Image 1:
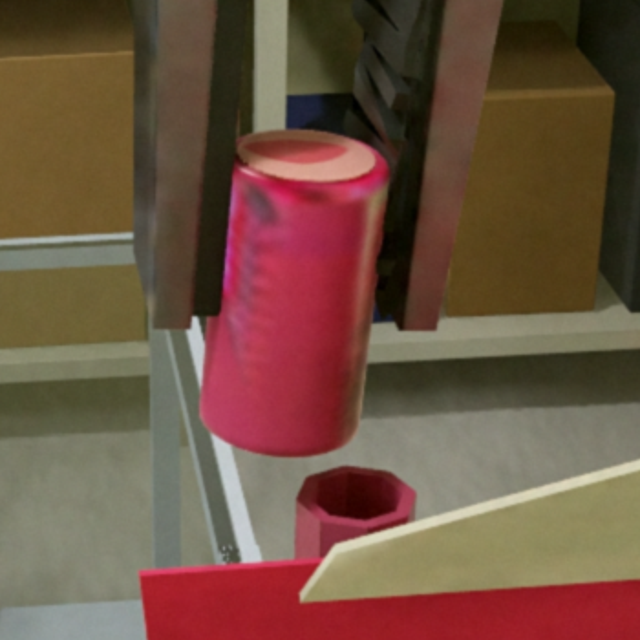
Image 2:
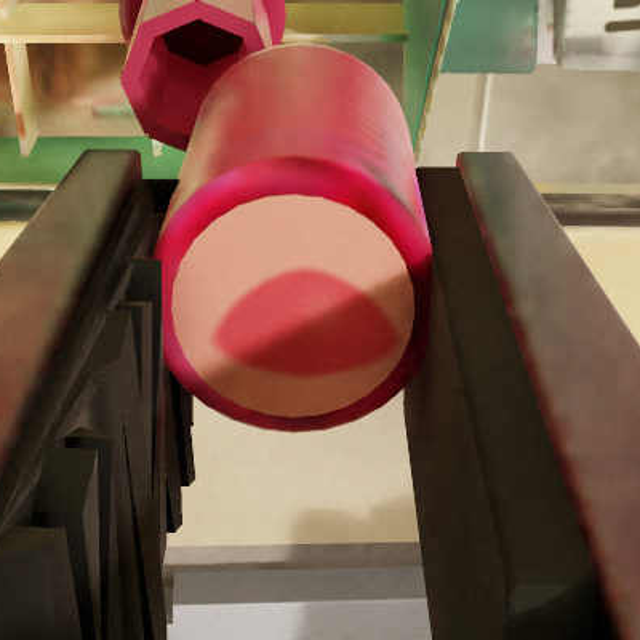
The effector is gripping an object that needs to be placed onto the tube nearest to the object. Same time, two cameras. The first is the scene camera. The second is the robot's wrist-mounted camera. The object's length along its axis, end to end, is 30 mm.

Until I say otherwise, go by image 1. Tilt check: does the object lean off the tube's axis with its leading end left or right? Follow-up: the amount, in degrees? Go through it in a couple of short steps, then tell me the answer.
Leading end at (278, 420)
30 mm back along its center line: (306, 156)
If it were straight, that would be at (283, 157)
The difference has a component of 22.5 px right
At about 10.09 px/mm, that's 22.5 / 10.09 = 2.2 mm
Its rear end leans asin(2.2 / 30) = 4° that way, so its leading end points left
Final answer: Left, 4 deg
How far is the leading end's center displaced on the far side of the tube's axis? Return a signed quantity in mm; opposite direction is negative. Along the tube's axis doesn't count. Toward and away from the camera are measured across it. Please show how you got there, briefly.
Image 1: leading end at (278, 420), tube at (355, 495)
Image 2: leading end at (301, 151), tube at (200, 81)
Let g be the gap along the axis, d the offset away from image 1's camera, and s the offset to the right in image 1
s ≈ -8.4 mm
In image 1 it looks 7.6 mm out along the axis: 0.85 g + 0.52 d + 0.01 s = 7.6
In image 2 it looks 4.8 mm out along the axis: 0.24 g + 0.96 d - 0.12 s = 4.8
Solving: g = 7.8 mm, d = 2.0 mm
Final answer: 2.0
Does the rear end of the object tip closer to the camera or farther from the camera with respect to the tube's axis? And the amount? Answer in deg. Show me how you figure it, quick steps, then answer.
If it were straight, the object would be seen about 61° from end-on
It's seen about 62° from end-on
Its rear end leans 62 - 61 = 1° farther from the camera, so its leading end points closer to the camera
Final answer: Farther, 1 deg
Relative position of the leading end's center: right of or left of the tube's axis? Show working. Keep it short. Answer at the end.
Leading end at (278, 420), tube at (355, 495)
Gap along the axis ≈ 7.7 mm
Pushed straight on, it lands at (277, 483)
Its miss has a component of 78.7 px left
Scale that way ≈ 9.36 px/mm
Offset = 78.7 / 9.36 = 8.4 mm
Final answer: Left
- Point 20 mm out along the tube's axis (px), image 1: (362, 328)
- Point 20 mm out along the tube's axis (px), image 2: (197, 153)
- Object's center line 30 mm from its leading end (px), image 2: (293, 309)
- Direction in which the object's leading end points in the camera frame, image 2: [0.01, -0.47, 0.88]
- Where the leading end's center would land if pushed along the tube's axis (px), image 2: (295, 123)
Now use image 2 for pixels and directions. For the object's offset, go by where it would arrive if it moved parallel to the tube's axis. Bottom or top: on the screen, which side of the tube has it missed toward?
bottom
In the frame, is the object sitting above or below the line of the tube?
Below
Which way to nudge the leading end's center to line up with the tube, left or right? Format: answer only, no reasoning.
Left
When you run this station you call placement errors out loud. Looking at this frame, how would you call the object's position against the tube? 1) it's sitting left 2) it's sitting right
2
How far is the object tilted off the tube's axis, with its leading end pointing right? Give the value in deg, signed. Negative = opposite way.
4
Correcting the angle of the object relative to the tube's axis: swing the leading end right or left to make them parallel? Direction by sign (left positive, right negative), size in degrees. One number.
4
